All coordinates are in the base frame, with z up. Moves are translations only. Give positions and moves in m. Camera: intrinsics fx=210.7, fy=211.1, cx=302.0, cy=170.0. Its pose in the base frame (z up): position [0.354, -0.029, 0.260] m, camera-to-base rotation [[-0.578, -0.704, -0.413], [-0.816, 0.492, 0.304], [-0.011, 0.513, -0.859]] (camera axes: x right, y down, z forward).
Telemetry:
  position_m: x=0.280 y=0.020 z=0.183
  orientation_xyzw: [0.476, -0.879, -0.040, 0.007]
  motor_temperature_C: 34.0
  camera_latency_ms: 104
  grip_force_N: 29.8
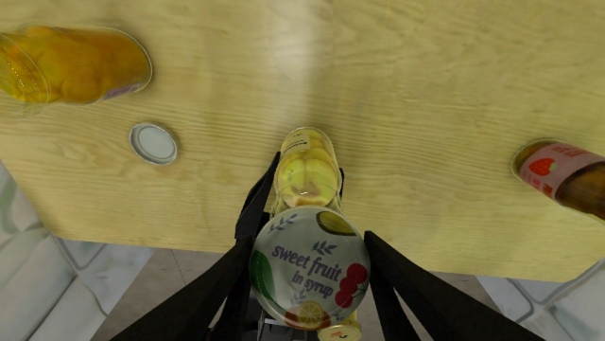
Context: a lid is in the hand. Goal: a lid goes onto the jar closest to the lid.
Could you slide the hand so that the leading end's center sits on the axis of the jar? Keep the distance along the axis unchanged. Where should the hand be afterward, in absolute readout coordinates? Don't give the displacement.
x=0.270 y=0.027 z=0.183
